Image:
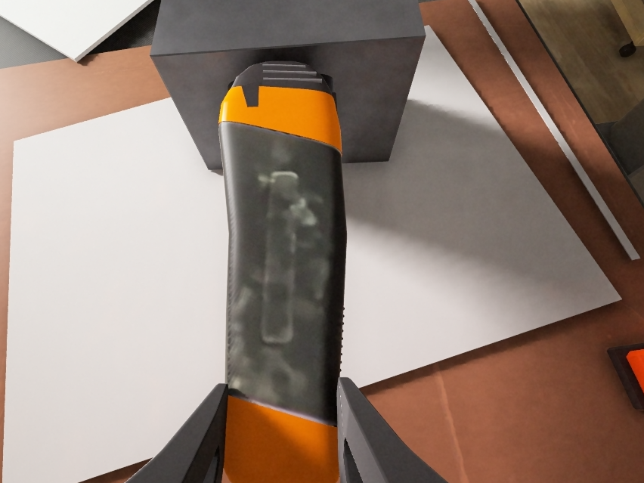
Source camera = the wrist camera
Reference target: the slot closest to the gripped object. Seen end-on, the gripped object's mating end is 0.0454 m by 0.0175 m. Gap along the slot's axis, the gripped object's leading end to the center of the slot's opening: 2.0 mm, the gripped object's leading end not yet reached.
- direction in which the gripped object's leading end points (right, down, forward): [0.01, -0.94, 0.34]
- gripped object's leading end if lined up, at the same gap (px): x=281, y=94
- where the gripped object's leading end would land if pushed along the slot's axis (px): x=281, y=67
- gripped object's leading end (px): x=281, y=71

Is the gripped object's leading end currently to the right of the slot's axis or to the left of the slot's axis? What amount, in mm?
left, 0.1 mm

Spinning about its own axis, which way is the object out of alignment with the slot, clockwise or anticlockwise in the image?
It's out clockwise.

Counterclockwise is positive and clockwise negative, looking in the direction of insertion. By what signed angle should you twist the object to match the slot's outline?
+4.1°
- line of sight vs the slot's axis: 46.0°

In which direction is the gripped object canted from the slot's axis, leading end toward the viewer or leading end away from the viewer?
toward
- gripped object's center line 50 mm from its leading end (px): x=279, y=183
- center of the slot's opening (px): x=281, y=91

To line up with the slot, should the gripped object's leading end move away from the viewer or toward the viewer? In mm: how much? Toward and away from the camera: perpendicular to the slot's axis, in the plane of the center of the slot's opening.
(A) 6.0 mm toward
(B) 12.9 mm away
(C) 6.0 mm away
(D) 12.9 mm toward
B
